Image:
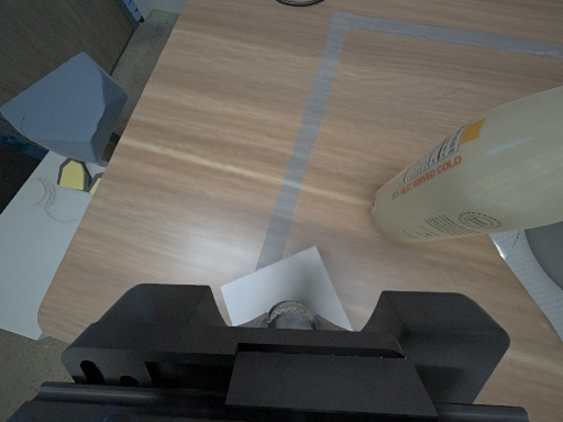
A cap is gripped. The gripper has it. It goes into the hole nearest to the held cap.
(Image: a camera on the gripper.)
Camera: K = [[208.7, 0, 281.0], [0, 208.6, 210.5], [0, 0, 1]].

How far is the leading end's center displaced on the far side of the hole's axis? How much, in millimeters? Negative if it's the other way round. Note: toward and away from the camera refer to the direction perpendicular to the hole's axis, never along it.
-3.8
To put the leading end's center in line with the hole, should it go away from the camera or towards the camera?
Away
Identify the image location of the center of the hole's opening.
[288, 325]
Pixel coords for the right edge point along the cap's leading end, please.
[314, 327]
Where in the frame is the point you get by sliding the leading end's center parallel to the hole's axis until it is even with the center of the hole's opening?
[291, 320]
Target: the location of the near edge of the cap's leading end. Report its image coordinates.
[291, 301]
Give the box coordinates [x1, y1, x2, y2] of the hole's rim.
[265, 300, 313, 352]
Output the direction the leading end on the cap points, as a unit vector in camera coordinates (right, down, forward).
[0.04, 0.24, 0.97]
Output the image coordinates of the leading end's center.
[291, 326]
